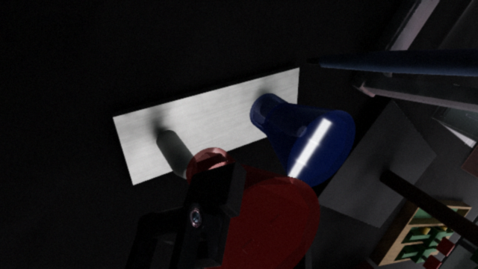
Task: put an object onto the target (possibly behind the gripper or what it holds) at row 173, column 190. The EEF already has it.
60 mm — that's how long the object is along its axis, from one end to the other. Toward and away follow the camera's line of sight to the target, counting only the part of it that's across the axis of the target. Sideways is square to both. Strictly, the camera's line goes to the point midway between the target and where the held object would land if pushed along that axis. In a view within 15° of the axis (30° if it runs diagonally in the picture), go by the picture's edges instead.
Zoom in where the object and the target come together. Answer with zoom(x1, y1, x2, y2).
zoom(160, 120, 260, 220)
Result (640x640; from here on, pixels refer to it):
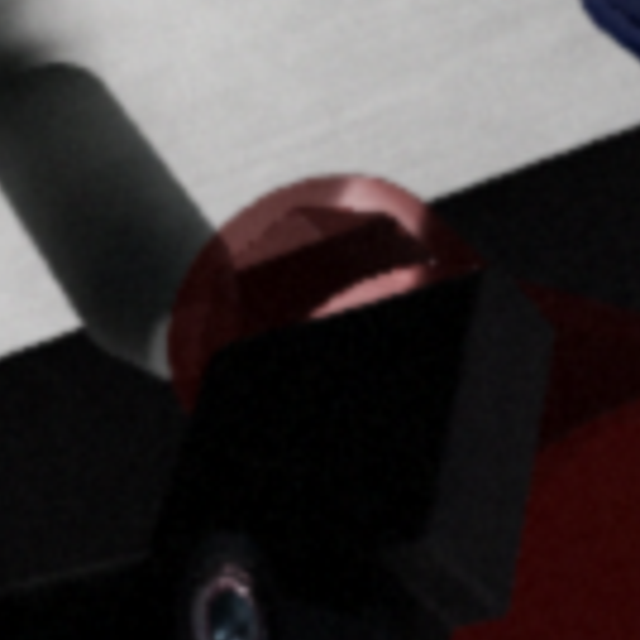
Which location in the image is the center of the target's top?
(193, 340)
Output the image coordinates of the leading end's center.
(318, 319)
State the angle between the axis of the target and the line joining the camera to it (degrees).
42 degrees
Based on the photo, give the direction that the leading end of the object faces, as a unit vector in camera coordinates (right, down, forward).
[-0.44, -0.34, 0.83]
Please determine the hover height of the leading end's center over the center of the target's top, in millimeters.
2.5 mm
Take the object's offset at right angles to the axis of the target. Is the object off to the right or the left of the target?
It's off to the right.
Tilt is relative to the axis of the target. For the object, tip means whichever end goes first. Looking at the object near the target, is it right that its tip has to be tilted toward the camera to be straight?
Yes
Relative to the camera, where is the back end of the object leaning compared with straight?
Toward the camera
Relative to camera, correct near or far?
Near
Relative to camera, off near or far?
Far
